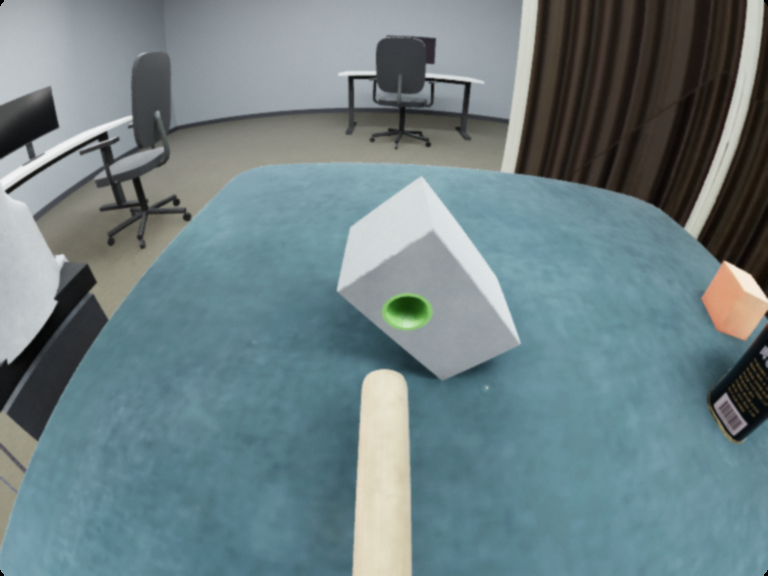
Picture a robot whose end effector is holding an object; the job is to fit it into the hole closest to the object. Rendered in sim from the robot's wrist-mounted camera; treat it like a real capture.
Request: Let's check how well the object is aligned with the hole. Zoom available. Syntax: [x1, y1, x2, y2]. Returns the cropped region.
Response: [240, 280, 530, 570]
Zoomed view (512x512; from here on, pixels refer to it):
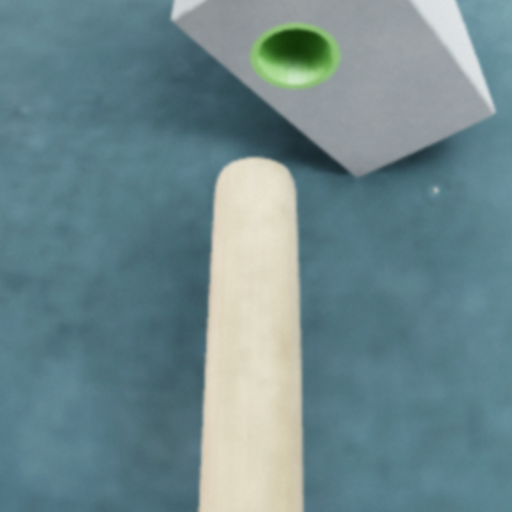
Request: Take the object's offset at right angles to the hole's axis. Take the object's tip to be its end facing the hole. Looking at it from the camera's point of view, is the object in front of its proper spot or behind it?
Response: front
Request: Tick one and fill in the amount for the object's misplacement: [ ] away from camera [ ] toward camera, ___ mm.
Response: Toward camera, 2 mm
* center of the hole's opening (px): [295, 57]
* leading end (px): [255, 172]
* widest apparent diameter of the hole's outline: 76 px
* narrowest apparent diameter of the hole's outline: 55 px
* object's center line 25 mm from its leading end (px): [253, 287]
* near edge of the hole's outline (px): [296, 28]
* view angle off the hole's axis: 44°
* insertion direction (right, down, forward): [0.02, -0.64, 0.77]
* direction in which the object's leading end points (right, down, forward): [0.02, -0.62, 0.78]
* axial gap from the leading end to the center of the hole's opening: 35 mm
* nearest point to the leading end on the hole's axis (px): [300, 178]
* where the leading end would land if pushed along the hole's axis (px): [258, 52]
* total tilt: 1°
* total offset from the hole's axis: 9 mm
